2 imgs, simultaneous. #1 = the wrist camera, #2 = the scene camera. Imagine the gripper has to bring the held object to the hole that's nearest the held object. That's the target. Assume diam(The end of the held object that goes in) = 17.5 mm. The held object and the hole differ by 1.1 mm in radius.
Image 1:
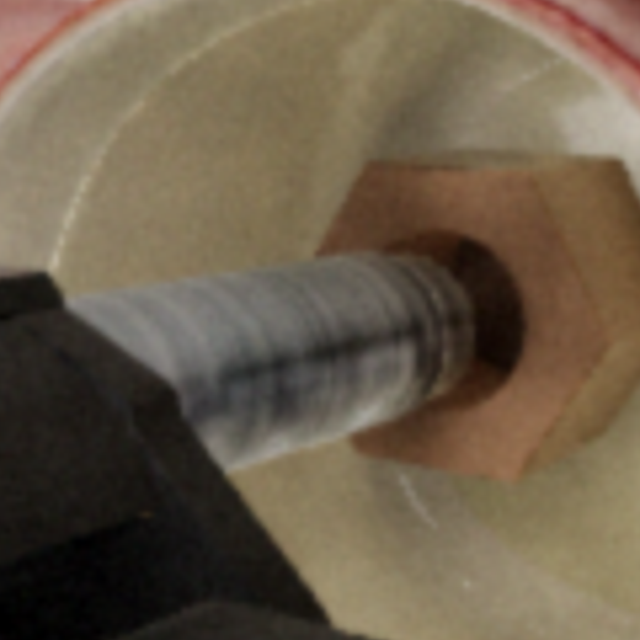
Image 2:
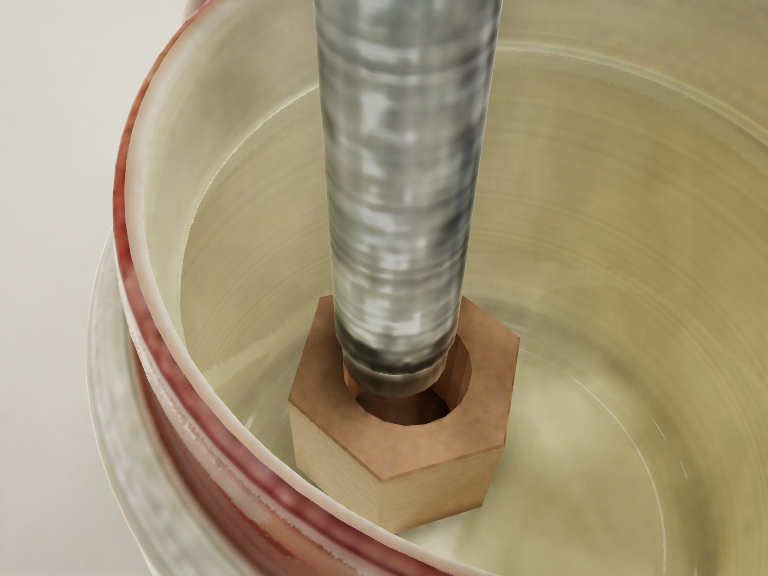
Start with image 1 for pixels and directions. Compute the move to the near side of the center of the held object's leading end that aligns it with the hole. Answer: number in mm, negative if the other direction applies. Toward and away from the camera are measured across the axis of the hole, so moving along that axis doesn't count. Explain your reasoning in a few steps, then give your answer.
Image 1: leading end at (415, 325), hole at (437, 320)
Image 2: leading end at (394, 358), hole at (407, 366)
Let g be the gap along the axis, d the offset away from image 1's camera, and s the offset downward in image 1
s ≈ -0.2 mm
In image 1 it looks 2.4 mm out along the axis: 0.45 g + 0.89 d = 2.4
In image 2 it looks -2.1 mm across the axis (right is positive): -0.98 d - 0.22 s = -2.1
Solving: g = 1.0 mm, d = 2.2 mm
Answer: 2.2

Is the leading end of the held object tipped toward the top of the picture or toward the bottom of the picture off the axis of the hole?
down

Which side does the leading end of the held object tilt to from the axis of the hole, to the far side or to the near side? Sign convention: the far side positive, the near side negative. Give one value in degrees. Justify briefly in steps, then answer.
If it were straight, the held object would be seen about 28° from end-on
It's seen about 30° from end-on
Its back end leans 30 - 28 = 2° to the far side, so its leading end points to the near side
Answer: -2
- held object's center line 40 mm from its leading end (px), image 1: (189, 378)
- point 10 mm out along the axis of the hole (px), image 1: (394, 334)
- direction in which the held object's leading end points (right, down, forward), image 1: [0.64, -0.11, 0.76]
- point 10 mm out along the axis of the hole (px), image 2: (411, 332)
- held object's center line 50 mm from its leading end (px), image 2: (403, 102)
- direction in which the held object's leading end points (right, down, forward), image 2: [-0.01, 0.60, 0.80]
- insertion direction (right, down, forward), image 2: [-0.04, 0.56, 0.83]
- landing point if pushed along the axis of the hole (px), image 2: (394, 360)
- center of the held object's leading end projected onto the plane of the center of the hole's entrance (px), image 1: (419, 324)
